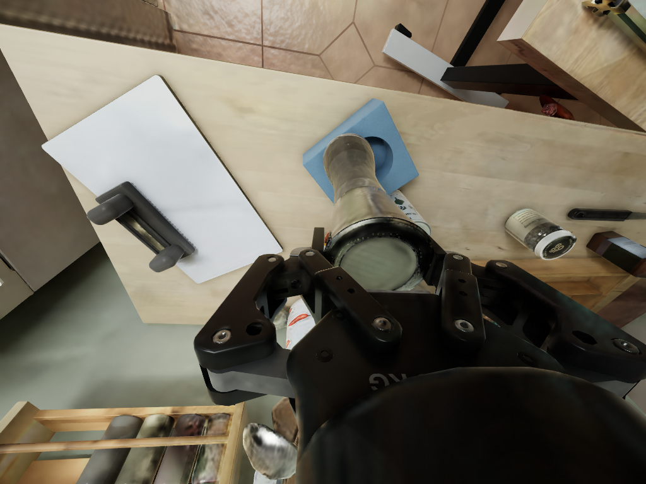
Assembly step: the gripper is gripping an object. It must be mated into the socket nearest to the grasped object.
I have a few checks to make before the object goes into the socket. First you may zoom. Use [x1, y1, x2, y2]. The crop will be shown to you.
[220, 50, 460, 290]
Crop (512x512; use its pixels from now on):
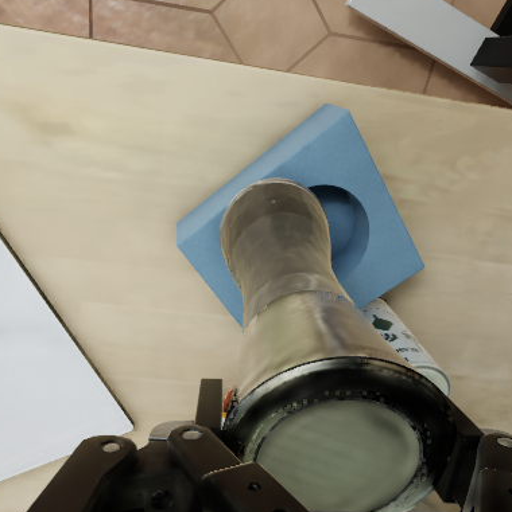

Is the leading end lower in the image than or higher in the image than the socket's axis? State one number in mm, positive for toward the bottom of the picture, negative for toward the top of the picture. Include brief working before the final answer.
Leading end at (273, 236), socket at (318, 240)
Gap along the axis ≈ 15.7 mm
Pushed straight in, it lands at (269, 229)
Its miss has a component of 12.6 px toward the top of the picture
Scale that way ≈ 1.67 px/mm
Offset = 12.6 / 1.67 = 7.5 mm
Answer: -7.5

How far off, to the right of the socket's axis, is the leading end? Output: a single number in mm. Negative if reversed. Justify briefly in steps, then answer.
Leading end at (273, 236), socket at (318, 240)
Gap along the axis ≈ 15.7 mm
Pushed straight in, it lands at (269, 229)
Its miss has a component of 49.7 px left
Scale that way ≈ 1.62 px/mm
Offset = 49.7 / 1.62 = 30.7 mm
Answer: -30.7

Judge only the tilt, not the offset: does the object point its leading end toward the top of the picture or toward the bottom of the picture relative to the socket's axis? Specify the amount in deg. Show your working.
Leading end at (273, 236)
50 mm back along its center line: (281, 268)
If it were straight, that would be at (288, 266)
The difference has a component of 2.3 px toward the bottom of the picture
At about 1.97 px/mm, that's 2.3 / 1.97 = 1.2 mm
Its back end leans asin(1.2 / 50) = 1° that way, so its leading end points toward the top of the picture
Answer: Up, 1°

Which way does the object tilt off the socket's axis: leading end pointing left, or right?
Right

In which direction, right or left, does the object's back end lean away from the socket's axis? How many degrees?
Left, 4°
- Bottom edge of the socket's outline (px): (312, 290)
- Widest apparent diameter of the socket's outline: 110 px
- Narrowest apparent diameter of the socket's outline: 97 px
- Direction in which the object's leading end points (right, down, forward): [0.01, -0.60, 0.80]
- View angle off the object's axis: 18°
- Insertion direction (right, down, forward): [-0.06, -0.58, 0.81]
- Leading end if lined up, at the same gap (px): (324, 248)
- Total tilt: 4°
